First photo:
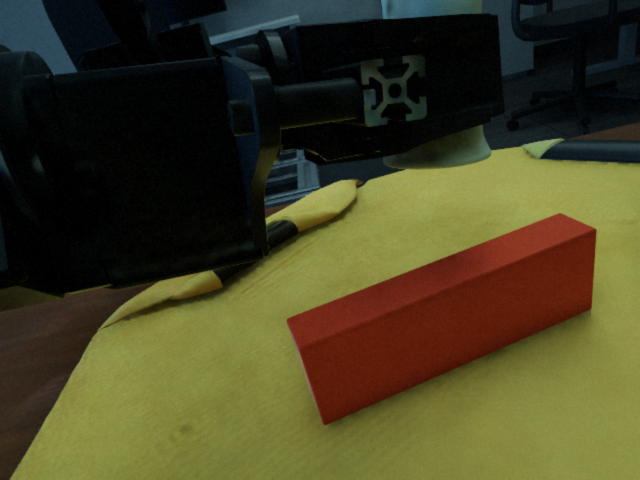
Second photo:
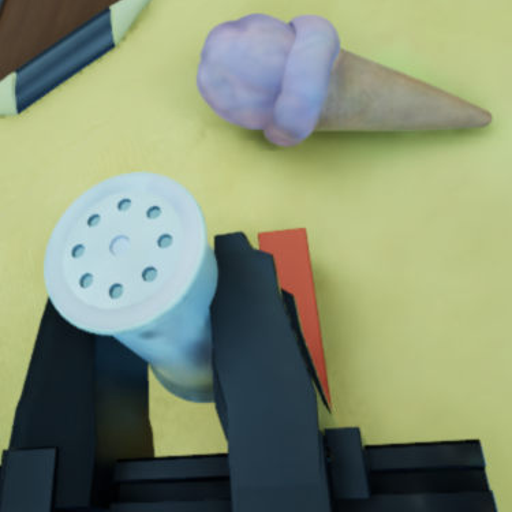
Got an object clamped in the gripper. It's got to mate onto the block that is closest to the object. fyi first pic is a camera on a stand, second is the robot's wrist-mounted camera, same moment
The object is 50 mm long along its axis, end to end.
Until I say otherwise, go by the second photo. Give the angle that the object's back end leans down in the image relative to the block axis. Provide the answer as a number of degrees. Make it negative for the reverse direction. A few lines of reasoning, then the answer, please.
Bottom at (207, 336)
30 mm back along its center line: (161, 289)
If it were straight, that would be at (181, 311)
The difference has a component of 23.5 px up in the image
At about 5.25 px/mm, that's 23.5 / 5.25 = 4.5 mm
Its back end leans asin(4.5 / 30) = 9° that way, so its bottom points down in the image
Final answer: -9

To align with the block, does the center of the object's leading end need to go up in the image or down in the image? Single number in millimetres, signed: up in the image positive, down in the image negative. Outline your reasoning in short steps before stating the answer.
Bottom at (207, 336), block at (302, 393)
Gap along the axis ≈ 23.6 mm
Pushed straight on, it lands at (222, 351)
Its miss has a component of 44.3 px up in the image
Scale that way ≈ 4.04 px/mm
Offset = 44.3 / 4.04 = 11.0 mm
Final answer: -11.0

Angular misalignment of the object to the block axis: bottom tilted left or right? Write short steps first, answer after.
Bottom at (207, 336)
30 mm back along its center line: (161, 289)
If it were straight, that would be at (181, 311)
The difference has a component of 20.1 px left
At about 5.17 px/mm, that's 20.1 / 5.17 = 3.9 mm
Its back end leans asin(3.9 / 30) = 7° that way, so its bottom points right
Final answer: Right
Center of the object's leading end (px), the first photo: (435, 159)
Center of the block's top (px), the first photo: (443, 272)
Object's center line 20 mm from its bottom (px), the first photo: (433, 86)
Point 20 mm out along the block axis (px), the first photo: (435, 206)
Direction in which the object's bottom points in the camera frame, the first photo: [0.11, 0.94, 0.32]
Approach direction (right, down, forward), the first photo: [0.22, 0.86, 0.46]
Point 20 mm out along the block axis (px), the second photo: (299, 386)
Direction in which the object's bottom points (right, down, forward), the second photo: [0.35, 0.50, 0.79]
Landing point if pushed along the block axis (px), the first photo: (443, 231)
